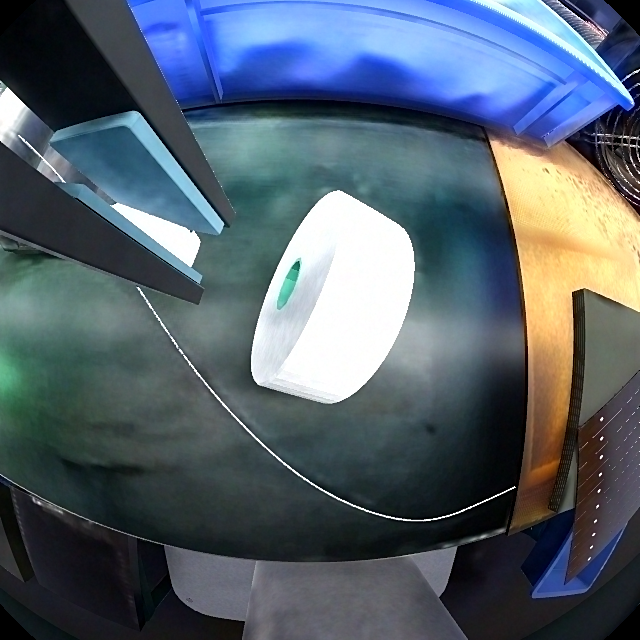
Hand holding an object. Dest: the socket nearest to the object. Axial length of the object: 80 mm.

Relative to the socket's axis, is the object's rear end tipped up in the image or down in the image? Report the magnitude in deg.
0.8° down
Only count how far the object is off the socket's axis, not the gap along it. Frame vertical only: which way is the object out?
Toward the bottom
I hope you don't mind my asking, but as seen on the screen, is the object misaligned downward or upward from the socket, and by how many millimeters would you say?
Downward, 3 mm
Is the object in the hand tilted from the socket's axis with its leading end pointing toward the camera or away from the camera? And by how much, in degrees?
0.6° toward
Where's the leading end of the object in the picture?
[194, 255]
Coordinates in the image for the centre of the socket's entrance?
[288, 283]
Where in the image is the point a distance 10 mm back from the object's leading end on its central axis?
[160, 242]
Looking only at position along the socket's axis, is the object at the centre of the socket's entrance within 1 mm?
no
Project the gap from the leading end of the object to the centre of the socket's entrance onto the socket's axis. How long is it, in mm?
27 mm
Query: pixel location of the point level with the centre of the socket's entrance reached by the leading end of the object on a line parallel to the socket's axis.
[286, 292]
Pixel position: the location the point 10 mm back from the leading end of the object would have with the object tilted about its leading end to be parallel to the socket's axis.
[160, 242]
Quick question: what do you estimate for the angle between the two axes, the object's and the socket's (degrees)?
1.0
